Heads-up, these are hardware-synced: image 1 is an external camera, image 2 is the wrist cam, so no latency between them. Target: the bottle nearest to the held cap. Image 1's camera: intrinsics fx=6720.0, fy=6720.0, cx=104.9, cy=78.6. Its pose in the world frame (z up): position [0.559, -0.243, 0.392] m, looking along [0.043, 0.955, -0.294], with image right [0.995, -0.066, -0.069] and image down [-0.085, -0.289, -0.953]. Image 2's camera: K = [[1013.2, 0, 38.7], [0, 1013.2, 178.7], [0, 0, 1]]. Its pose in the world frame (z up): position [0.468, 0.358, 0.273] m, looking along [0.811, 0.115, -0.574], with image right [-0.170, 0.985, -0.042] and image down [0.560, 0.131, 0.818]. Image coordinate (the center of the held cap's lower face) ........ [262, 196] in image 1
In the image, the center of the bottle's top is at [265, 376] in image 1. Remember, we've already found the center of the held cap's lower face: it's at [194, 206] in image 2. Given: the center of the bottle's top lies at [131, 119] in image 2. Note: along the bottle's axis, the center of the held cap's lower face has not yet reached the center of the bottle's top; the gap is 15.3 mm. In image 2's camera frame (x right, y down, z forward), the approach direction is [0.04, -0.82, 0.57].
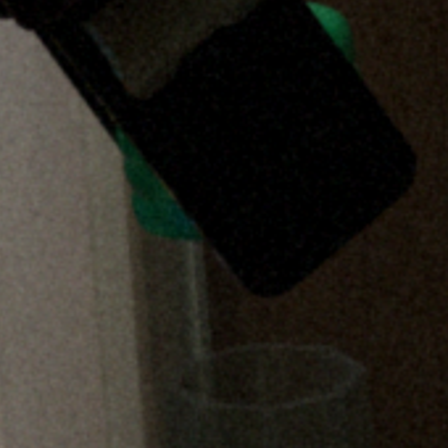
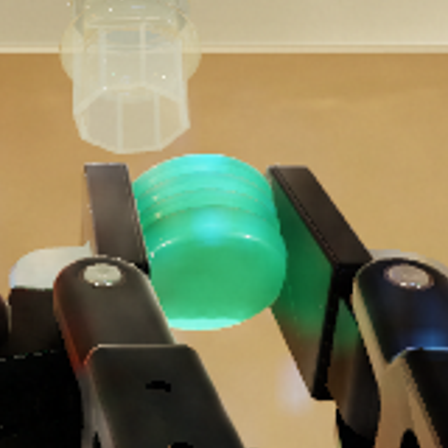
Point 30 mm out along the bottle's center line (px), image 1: [246, 92]
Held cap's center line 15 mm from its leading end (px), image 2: [206, 276]
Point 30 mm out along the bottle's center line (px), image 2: [133, 270]
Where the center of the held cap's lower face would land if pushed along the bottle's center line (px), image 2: [190, 134]
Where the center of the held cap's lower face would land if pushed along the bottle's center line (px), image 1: [271, 338]

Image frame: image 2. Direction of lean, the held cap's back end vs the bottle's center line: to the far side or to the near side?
Near side

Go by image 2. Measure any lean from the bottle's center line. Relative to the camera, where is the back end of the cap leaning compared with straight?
Toward the camera

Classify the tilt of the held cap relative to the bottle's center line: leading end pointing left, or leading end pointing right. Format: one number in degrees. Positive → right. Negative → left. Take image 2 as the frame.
-5

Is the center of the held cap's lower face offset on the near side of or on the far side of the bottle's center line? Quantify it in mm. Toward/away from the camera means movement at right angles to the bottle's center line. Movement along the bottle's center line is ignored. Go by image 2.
Far side, 5 mm

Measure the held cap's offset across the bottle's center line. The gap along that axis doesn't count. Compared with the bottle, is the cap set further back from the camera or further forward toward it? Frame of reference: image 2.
Further back
